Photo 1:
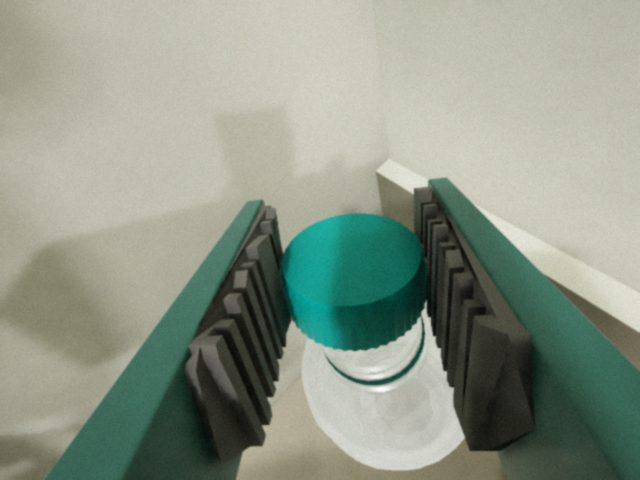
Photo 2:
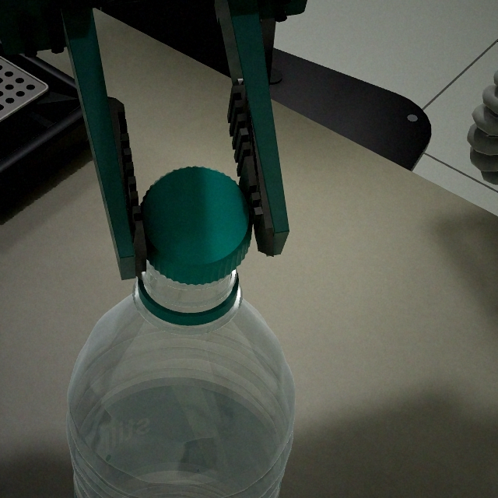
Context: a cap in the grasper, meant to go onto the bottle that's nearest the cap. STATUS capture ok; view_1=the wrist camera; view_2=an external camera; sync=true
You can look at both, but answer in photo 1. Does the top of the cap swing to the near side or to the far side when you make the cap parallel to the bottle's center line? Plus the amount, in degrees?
Near side, 18 deg

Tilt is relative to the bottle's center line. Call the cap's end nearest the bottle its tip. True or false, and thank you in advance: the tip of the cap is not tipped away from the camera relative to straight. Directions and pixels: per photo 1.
True

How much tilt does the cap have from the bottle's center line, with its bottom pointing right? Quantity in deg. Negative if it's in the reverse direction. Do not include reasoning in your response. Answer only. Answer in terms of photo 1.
-11

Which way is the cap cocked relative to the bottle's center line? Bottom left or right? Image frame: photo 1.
Left

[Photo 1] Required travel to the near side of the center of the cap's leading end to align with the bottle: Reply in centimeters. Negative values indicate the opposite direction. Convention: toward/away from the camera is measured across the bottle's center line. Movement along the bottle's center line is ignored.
+0.28

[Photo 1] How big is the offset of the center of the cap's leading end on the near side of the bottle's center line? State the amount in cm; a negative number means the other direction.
-0.28
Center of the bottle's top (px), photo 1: (364, 316)
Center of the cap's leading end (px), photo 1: (354, 290)
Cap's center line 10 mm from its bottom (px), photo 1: (350, 259)
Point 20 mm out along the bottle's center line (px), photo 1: (351, 286)
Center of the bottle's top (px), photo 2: (190, 252)
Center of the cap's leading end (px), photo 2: (195, 232)
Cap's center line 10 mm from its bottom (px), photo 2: (195, 218)
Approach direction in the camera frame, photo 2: [-0.07, 0.69, 0.72]
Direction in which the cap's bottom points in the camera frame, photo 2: [-0.06, 0.38, 0.92]
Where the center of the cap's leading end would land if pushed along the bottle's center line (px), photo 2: (193, 258)
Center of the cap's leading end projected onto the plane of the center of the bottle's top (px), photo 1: (361, 306)

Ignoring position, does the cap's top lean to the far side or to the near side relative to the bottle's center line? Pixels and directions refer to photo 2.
Near side

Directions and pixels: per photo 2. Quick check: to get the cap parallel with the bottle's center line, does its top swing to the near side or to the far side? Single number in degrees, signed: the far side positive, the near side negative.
+21

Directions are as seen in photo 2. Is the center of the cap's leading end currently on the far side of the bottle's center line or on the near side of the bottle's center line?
Near side
